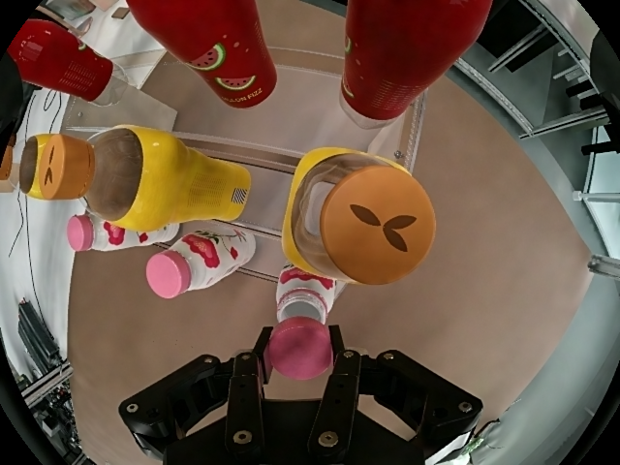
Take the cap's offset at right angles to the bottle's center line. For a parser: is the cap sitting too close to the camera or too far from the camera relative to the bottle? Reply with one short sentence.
It is too far from the camera.
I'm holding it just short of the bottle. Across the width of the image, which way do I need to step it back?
To the left.
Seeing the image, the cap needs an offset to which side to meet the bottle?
The left
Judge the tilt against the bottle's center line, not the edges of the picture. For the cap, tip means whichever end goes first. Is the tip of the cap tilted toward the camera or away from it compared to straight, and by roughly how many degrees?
Away from the camera, 5°
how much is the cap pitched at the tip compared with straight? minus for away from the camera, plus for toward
-5°
